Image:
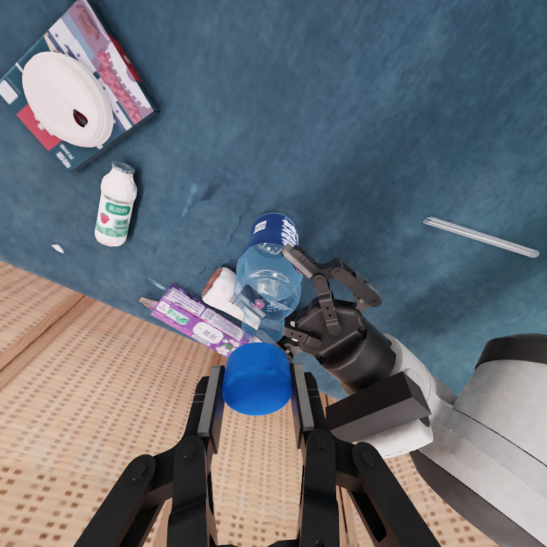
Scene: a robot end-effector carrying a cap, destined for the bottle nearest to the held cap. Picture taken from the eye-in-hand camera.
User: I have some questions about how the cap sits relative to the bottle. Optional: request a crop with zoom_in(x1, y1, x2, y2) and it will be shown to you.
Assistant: zoom_in(170, 240, 340, 410)
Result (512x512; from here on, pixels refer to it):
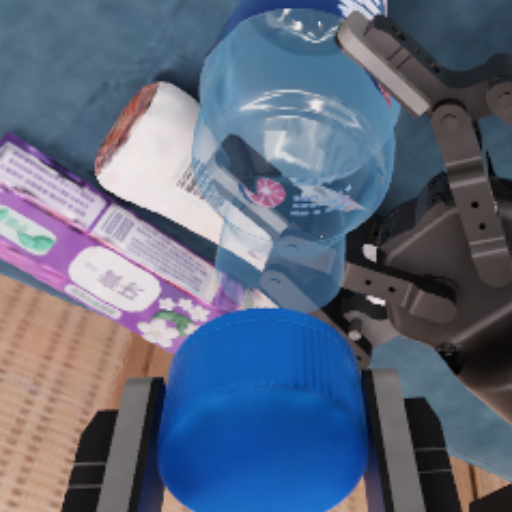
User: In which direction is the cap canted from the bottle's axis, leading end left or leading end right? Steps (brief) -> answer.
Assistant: Leading end at [264, 379]
20 mm back along its center line: [263, 464]
If it were straight, that would be at [253, 473]
The difference has a component of 8.5 px right
At about 5.31 px/mm, that's 8.5 / 5.31 = 1.6 mm
Its back end leans asin(1.6 / 20) = 5° that way, so its leading end points left
Answer: left
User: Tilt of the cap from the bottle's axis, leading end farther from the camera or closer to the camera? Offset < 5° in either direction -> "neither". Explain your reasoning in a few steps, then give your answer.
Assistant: If it were straight, the cap would be seen about 56° from end-on
It's seen about 47° from end-on
Its back end leans 56 - 47 = 9° closer to the camera, so its leading end points farther from the camera
Answer: farther
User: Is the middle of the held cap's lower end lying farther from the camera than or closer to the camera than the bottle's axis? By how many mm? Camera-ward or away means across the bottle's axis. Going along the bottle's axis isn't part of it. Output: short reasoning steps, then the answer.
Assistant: Leading end at [264, 379], bottle at [278, 274]
Gap along the axis ≈ 34.6 mm
Pushed straight on, it lands at [278, 259]
Its miss has a component of 14.6 px closer to the camera
Scale that way ≈ 2.68 px/mm
Offset = 14.6 / 2.68 = 5.4 mm
Answer: 5.4 mm closer
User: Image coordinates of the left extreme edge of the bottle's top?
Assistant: [213, 267]
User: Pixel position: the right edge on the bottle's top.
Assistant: [343, 281]
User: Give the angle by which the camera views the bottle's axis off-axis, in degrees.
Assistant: 48
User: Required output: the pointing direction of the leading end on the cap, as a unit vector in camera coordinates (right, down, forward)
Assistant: [-0.05, -0.43, 0.90]
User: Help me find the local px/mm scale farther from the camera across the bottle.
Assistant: 2.6
